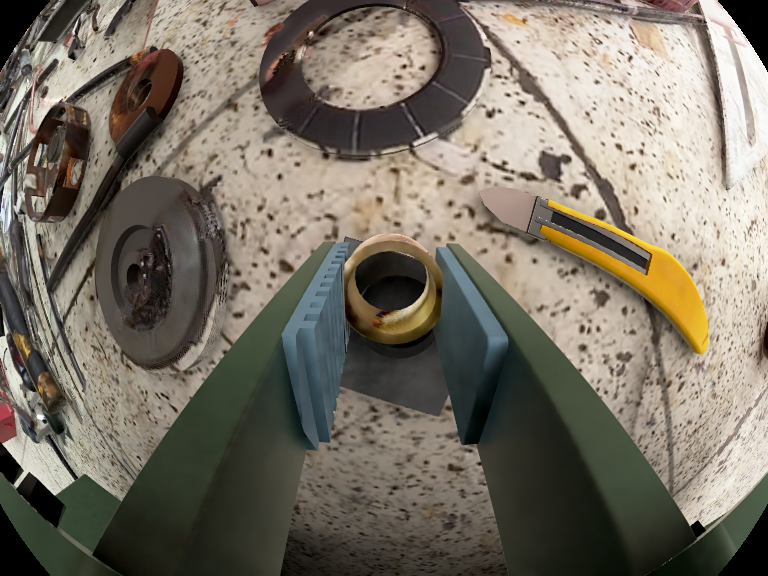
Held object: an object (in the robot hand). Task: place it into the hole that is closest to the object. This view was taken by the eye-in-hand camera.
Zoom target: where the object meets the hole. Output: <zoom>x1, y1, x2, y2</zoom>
<zoom>260, 130, 540, 410</zoom>
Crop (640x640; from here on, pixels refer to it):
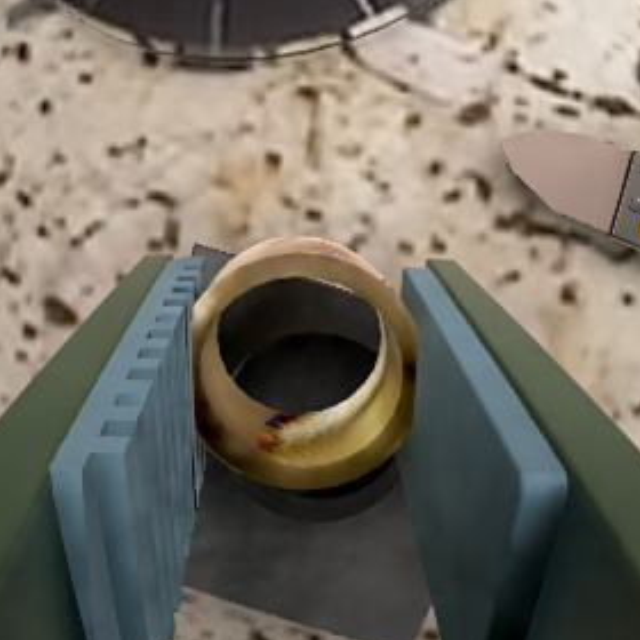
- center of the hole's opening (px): [314, 430]
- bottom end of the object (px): [299, 337]
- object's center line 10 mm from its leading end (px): [300, 357]
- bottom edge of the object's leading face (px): [298, 434]
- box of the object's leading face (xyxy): [197, 236, 400, 431]
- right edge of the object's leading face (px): [401, 336]
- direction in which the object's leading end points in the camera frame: [0.01, -0.26, 0.97]
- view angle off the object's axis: 13°
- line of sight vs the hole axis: 13°
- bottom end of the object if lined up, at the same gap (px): [311, 441]
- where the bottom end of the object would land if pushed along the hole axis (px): [302, 333]
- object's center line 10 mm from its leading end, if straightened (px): [292, 345]
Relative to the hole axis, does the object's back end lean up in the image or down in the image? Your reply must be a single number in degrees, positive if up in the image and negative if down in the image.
-8
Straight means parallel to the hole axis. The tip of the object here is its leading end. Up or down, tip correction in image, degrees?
Down 8°
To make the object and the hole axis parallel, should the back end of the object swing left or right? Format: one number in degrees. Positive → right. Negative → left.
-5
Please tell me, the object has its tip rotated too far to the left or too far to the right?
Too far to the left.
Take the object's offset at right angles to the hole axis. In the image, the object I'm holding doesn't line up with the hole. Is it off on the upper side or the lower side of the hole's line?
upper
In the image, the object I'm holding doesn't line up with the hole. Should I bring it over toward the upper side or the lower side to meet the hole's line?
lower
